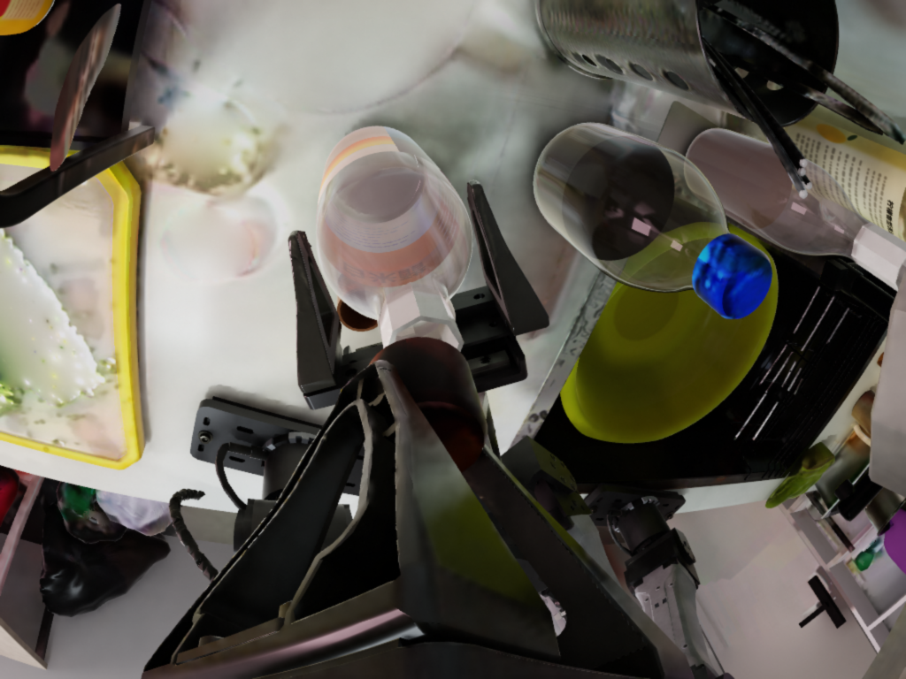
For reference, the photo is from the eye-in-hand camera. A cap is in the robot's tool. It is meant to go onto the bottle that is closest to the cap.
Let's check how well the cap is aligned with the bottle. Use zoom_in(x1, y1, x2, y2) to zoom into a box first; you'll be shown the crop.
zoom_in(300, 290, 480, 470)
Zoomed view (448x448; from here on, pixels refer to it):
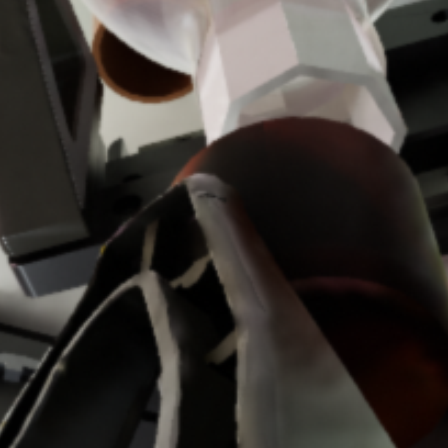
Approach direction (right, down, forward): [-0.21, -0.55, 0.81]
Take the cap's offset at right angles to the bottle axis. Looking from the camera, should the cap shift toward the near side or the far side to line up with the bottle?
Far side
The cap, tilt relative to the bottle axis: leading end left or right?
Right
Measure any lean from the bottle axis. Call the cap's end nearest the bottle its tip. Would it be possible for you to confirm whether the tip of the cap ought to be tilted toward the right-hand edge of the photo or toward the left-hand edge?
It ought to be tilted toward the left-hand edge.
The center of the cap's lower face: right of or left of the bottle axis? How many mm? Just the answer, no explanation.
Left, 4 mm
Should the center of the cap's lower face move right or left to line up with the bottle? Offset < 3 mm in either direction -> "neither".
Right
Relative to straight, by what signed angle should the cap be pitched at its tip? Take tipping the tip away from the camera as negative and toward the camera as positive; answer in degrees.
+4.5°
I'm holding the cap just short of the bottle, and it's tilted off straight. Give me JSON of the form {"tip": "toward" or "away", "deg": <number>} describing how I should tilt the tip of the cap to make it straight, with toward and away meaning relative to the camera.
{"tip": "toward", "deg": 4.5}
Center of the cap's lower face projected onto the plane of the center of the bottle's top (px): [272, 152]
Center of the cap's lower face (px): [292, 233]
